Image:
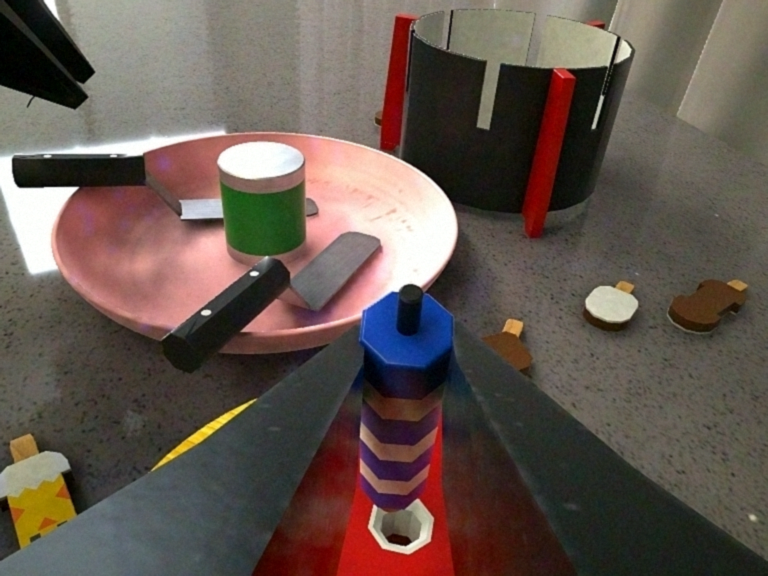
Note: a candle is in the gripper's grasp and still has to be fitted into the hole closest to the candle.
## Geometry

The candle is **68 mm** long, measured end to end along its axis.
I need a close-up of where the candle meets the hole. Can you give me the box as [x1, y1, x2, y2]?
[270, 316, 530, 576]
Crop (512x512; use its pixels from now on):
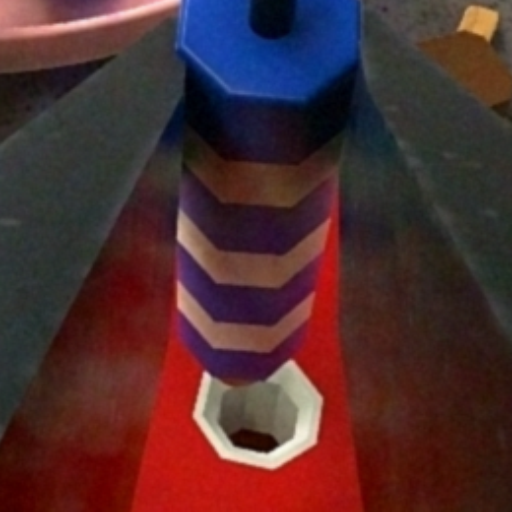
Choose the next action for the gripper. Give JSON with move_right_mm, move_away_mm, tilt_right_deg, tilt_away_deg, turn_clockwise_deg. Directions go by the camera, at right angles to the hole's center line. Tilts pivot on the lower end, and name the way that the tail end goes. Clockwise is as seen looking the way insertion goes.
{"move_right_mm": 2.9, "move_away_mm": 4.1, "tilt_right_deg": 0, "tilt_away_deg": 15, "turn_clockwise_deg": 0}
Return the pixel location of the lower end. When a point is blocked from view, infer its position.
(237, 360)
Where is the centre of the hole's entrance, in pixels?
(258, 407)
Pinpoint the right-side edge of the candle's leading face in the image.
(268, 365)
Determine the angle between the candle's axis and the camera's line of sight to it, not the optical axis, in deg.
20°
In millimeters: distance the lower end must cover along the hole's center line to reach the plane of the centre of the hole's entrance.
14.1 mm
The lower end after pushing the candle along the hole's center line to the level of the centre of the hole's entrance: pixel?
(228, 436)
